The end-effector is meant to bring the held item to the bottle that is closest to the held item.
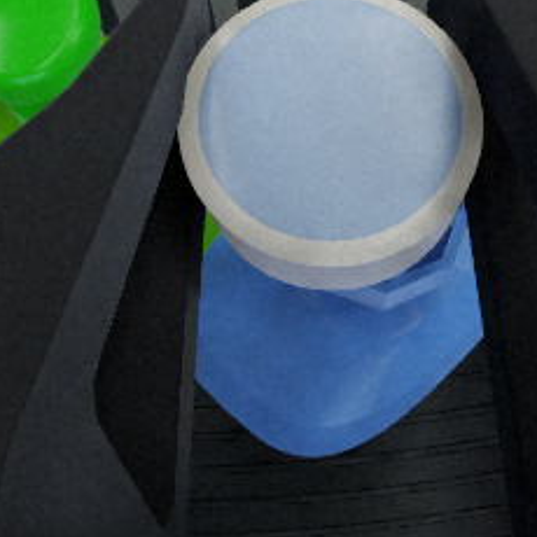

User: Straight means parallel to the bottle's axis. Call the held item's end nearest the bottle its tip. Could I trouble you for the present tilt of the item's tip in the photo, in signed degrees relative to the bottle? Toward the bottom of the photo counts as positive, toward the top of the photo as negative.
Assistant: -1.6°
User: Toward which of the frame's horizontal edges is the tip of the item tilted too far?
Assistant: Toward the top edge
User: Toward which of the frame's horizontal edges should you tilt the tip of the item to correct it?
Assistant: Toward the bottom edge
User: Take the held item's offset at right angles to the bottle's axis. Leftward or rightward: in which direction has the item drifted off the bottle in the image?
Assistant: Leftward
